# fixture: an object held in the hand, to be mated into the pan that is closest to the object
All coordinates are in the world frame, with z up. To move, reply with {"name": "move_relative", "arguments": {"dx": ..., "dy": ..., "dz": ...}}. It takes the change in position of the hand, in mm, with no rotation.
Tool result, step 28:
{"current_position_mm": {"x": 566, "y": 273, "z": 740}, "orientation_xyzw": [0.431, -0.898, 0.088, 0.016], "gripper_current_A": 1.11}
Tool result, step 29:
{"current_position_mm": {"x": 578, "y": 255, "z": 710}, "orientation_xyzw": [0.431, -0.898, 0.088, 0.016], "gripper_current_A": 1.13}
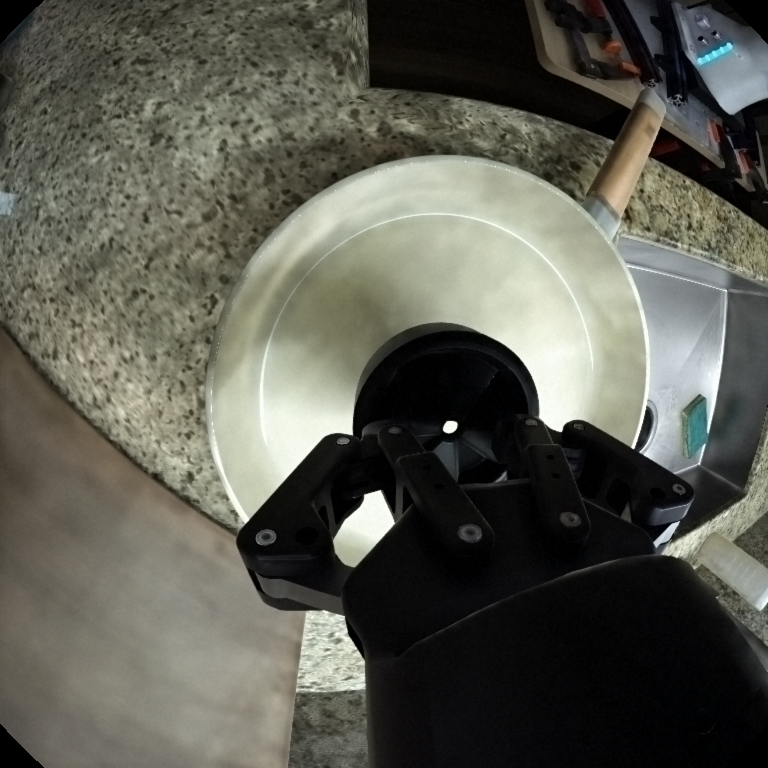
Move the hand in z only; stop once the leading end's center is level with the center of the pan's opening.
{"name": "move_relative", "arguments": {"dx": 0, "dy": 0, "dz": -5}}
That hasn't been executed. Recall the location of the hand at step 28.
{"x": 566, "y": 273, "z": 740}
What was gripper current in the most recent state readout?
1.13 A
